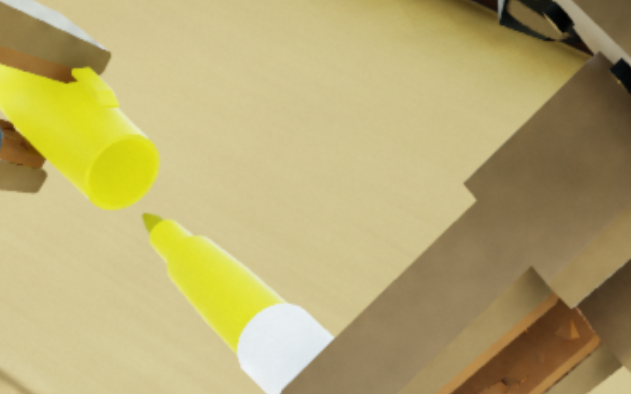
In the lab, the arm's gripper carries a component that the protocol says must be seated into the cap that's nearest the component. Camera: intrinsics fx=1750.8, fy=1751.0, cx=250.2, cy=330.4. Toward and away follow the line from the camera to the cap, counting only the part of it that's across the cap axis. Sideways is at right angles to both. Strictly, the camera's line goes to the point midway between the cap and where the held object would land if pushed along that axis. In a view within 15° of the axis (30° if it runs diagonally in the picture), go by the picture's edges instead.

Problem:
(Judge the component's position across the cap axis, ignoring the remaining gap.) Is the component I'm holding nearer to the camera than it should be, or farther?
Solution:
It's farther than it should be.
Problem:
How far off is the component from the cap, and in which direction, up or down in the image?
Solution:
2.3 mm down
